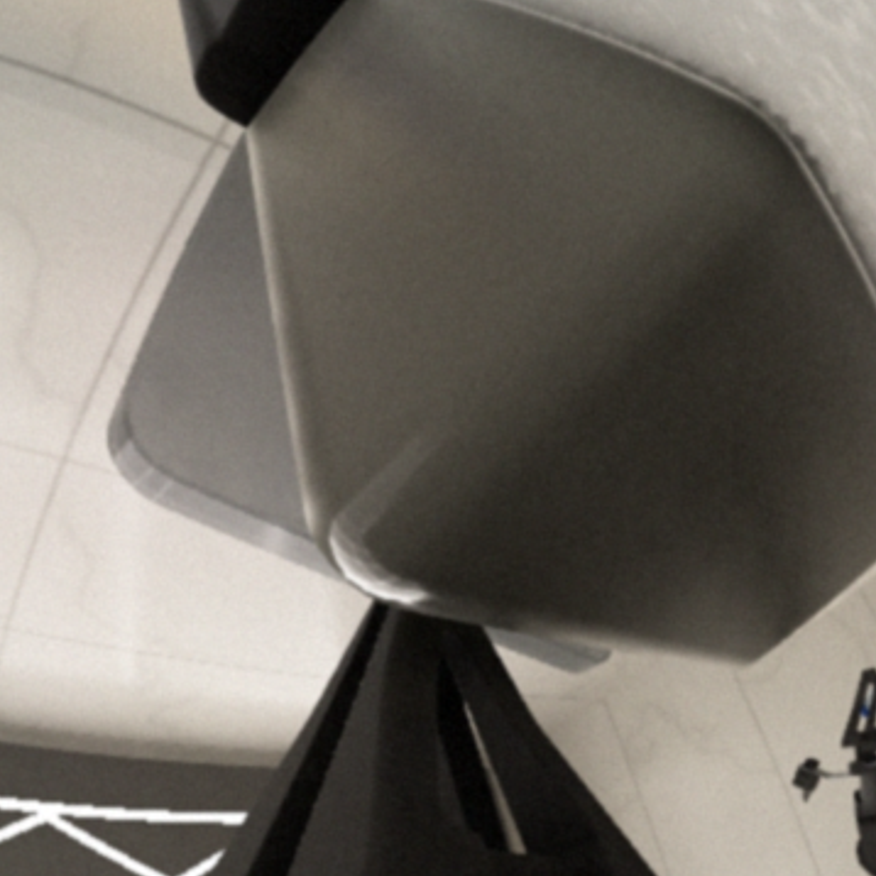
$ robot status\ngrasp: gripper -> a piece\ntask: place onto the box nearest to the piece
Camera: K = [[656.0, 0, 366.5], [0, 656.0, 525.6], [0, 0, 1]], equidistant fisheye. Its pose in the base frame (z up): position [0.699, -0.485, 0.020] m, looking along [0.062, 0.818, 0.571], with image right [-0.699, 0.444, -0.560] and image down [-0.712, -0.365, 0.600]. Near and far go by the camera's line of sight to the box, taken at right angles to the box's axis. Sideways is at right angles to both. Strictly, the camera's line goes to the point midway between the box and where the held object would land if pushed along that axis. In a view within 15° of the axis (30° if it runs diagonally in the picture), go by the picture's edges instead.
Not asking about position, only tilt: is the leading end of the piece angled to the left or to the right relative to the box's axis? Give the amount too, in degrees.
4° right
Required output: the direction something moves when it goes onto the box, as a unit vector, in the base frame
[0.00, 0.00, -1.00]
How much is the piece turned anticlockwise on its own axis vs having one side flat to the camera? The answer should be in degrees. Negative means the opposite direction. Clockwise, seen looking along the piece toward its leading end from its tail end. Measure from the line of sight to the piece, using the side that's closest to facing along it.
-24
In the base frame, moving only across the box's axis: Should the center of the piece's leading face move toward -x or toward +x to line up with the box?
-x
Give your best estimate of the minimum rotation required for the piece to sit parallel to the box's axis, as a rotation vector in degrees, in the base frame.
[2, -5, 0]
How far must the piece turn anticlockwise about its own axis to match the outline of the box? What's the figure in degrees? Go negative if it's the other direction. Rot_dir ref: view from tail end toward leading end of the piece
-9
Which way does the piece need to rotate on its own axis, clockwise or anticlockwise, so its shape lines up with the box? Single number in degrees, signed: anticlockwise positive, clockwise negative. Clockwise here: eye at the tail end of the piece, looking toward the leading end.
-9
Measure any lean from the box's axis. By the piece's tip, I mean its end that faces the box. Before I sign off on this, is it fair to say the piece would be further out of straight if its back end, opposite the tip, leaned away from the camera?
Yes
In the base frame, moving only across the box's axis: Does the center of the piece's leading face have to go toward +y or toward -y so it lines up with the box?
-y
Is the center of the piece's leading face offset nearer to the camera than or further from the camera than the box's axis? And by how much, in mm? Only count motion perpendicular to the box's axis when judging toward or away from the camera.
Can't tell exactly from this view: somewhere between 11 mm further and 21 mm further. A closer look or another angle would help.
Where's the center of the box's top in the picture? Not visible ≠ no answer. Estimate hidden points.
[477, 341]
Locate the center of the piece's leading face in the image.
[401, 326]
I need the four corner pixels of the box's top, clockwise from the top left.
[243, 121], [518, 279], [756, 676], [315, 593]
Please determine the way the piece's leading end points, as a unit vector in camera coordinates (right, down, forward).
[0.60, -0.53, -0.60]
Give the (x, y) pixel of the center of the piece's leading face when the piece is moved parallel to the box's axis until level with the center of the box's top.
[434, 284]
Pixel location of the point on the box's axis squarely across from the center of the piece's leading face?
[439, 385]
